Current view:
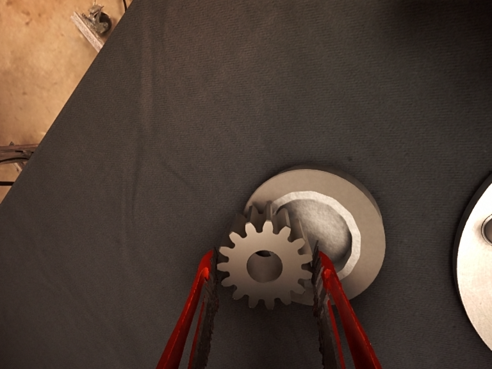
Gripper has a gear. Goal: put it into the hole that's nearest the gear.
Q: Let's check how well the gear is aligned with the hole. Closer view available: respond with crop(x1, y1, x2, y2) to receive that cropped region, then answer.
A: crop(100, 69, 400, 369)
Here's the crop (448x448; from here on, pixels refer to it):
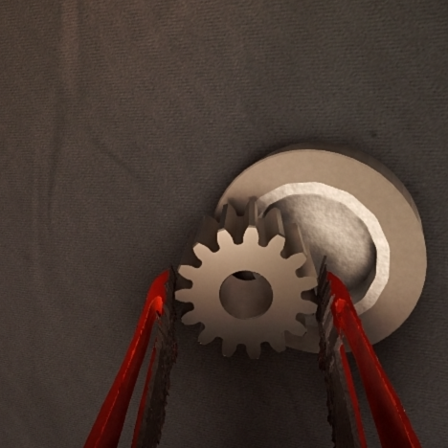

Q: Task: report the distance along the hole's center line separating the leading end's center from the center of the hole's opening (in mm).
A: 7 mm

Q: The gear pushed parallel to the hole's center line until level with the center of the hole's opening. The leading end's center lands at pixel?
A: (252, 252)

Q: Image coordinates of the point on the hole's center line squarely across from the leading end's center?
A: (305, 263)

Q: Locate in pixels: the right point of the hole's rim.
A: (377, 265)

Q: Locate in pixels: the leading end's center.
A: (246, 259)

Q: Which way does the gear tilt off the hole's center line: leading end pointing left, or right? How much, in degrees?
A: left, 16 degrees

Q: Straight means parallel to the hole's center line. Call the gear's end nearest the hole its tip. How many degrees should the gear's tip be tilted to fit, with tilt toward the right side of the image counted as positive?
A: 16°

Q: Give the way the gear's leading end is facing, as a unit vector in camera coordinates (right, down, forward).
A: [0.07, -0.22, 0.97]

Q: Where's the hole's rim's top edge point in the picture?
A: (312, 193)

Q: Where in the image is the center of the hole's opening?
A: (309, 256)

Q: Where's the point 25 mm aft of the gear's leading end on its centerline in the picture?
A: (246, 294)

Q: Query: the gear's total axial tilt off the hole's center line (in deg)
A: 16 degrees
